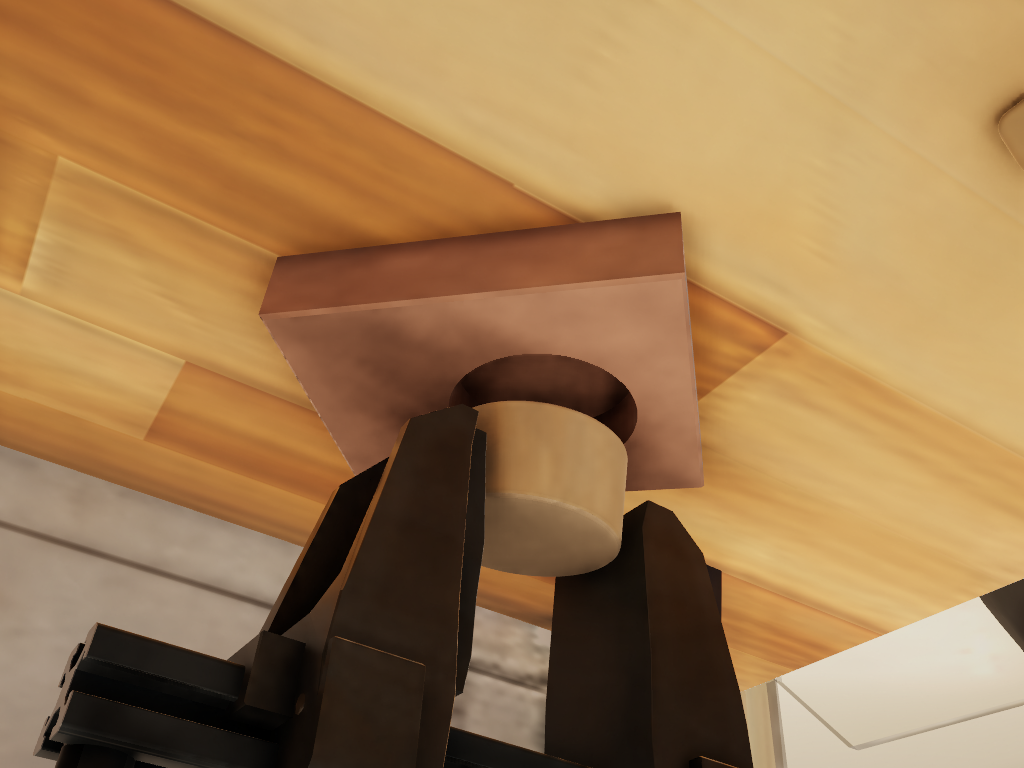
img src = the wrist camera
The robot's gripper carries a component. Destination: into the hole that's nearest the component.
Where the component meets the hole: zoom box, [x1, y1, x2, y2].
[400, 280, 750, 630]
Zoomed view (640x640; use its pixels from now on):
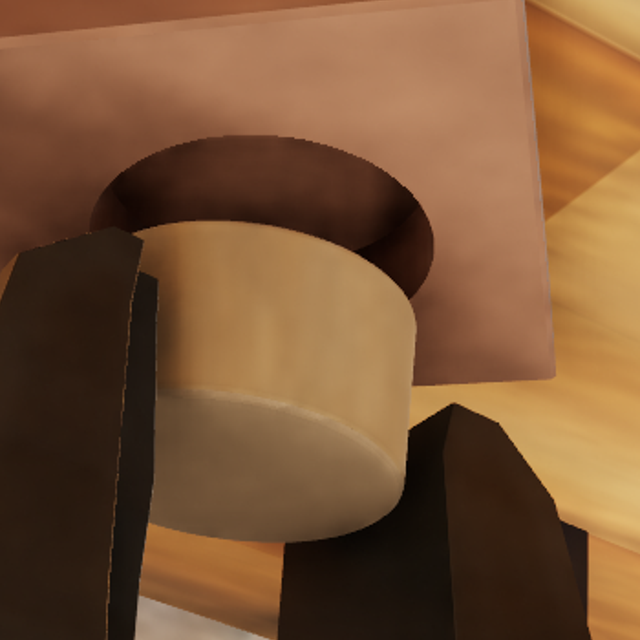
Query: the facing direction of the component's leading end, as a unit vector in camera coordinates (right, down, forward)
[0.13, -0.83, 0.54]
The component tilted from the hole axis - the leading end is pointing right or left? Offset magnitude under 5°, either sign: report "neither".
neither
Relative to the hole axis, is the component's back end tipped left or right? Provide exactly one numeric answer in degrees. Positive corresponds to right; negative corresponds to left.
-4
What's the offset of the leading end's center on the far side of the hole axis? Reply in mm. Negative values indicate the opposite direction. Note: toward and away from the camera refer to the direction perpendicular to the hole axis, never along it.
2.9
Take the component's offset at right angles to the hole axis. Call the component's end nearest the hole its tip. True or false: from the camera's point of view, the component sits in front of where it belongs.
False
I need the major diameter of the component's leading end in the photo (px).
339
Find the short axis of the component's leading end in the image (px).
164
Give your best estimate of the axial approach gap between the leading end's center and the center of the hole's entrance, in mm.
3.9
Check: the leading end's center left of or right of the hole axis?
Left
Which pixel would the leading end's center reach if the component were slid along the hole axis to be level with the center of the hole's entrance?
x=249, y=268
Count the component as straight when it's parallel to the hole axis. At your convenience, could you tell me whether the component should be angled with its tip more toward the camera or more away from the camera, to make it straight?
Away
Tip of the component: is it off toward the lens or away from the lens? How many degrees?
Toward the lens, 6°
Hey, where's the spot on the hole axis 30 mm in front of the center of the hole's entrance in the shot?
x=239, y=594
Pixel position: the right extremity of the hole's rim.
x=433, y=259
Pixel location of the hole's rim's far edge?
x=253, y=344
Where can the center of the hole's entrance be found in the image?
x=260, y=247
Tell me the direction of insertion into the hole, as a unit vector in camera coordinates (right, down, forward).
[0.07, -0.77, 0.63]
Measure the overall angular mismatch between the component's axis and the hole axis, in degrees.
7
